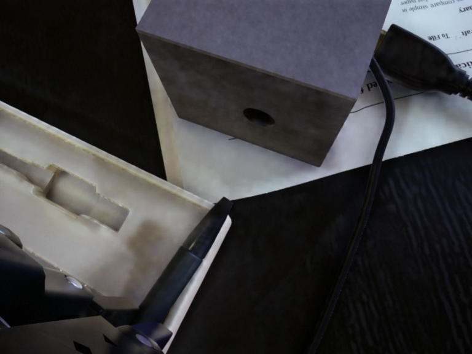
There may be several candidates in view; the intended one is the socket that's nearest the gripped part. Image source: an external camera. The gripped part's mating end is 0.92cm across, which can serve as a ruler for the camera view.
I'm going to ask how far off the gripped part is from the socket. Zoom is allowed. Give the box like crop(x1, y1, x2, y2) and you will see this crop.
crop(90, 64, 380, 354)
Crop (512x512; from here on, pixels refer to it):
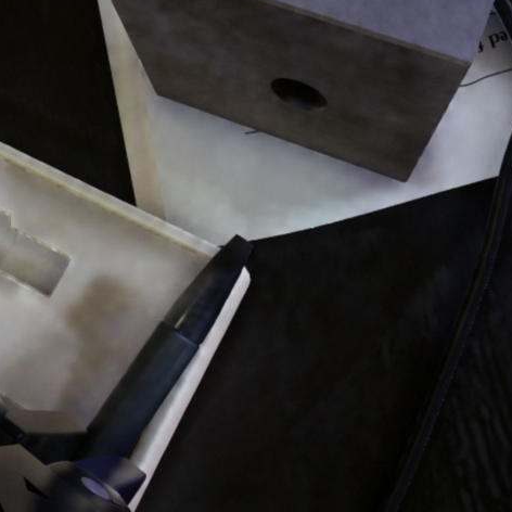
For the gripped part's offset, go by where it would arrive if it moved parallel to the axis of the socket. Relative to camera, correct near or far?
Near
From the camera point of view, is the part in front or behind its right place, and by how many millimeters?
Behind, 1 mm
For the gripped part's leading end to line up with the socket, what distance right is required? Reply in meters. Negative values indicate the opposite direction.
-0.001
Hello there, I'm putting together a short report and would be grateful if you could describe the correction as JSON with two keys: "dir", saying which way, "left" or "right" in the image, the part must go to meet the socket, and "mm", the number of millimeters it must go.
{"dir": "left", "mm": 1}
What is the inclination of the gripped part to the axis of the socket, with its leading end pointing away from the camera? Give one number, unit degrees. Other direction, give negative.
-5.9
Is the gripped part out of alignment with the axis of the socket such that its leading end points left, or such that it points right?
right
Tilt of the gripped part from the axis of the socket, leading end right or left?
right
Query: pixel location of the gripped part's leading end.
(244, 239)
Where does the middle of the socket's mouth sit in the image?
(298, 95)
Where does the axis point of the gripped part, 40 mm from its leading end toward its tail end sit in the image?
(124, 415)
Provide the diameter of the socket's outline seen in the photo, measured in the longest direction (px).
61 px
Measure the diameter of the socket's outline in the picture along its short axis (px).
25 px
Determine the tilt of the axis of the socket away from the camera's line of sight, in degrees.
66.1°
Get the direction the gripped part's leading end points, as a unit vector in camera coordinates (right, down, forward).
[0.56, -0.82, 0.13]
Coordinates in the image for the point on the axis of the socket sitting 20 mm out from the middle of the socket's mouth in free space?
(262, 181)
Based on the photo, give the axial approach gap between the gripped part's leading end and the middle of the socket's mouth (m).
0.032 m
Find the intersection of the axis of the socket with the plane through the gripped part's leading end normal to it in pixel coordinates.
(239, 236)
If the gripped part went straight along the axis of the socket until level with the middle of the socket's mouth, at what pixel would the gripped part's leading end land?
(303, 99)
